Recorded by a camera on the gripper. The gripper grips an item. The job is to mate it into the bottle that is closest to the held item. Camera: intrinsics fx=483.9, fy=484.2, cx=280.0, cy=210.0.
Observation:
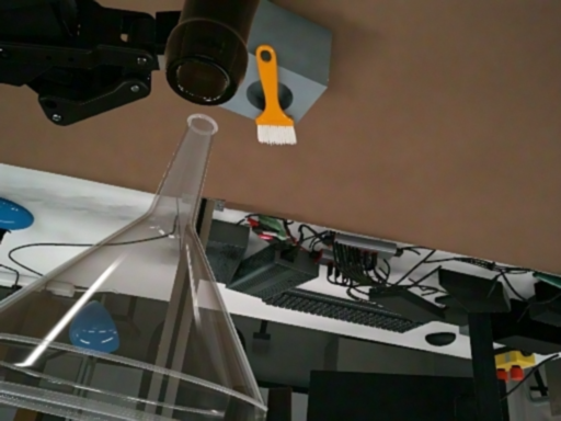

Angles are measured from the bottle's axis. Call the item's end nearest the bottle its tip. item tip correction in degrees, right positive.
-4
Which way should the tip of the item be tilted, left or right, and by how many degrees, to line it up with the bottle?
Left, 4 degrees
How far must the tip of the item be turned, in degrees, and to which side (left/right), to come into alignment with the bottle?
4 degrees, left
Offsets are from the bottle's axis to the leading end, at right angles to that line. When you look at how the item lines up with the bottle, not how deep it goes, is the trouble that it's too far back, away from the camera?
Yes
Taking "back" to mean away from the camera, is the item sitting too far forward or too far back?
too far back
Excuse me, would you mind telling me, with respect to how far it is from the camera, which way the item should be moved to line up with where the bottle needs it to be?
Nearer the camera
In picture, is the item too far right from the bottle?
Yes
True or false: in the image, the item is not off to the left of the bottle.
True
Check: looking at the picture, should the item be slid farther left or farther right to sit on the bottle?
Farther left
